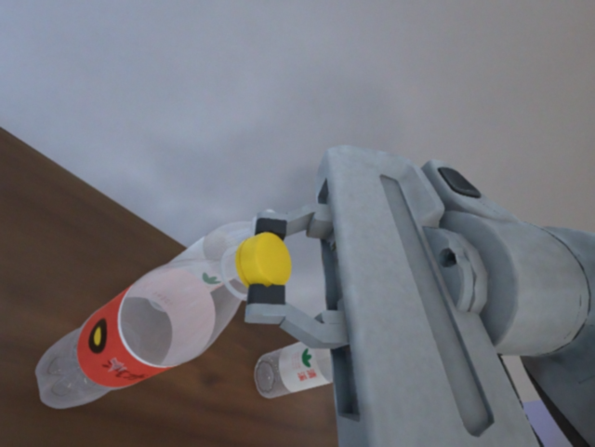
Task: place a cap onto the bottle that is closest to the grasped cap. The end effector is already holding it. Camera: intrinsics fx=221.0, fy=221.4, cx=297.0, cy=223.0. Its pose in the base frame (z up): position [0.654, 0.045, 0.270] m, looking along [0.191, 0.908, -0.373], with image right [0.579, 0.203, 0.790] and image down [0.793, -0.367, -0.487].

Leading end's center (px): (256, 264)
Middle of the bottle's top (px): (245, 271)
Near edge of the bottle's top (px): (226, 281)
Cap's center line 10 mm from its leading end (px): (269, 260)
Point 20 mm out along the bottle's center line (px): (271, 256)
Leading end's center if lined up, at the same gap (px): (256, 264)
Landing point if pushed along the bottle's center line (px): (245, 271)
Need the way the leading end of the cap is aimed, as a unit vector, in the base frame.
[-0.11, 0.13, -0.99]
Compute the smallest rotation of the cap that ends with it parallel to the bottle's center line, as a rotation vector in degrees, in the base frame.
[-7, -6, 0]
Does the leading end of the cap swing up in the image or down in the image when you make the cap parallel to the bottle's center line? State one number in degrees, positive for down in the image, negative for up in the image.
8
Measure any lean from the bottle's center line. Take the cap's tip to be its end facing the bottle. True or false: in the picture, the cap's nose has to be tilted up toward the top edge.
False
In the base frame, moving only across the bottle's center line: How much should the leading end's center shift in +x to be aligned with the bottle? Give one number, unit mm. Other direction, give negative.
0
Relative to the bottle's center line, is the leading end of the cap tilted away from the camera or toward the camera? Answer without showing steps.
Away
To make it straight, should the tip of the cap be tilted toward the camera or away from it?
The tip should be tilted 5° toward the camera.
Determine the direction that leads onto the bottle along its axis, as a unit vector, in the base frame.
[0.00, 0.00, -1.00]
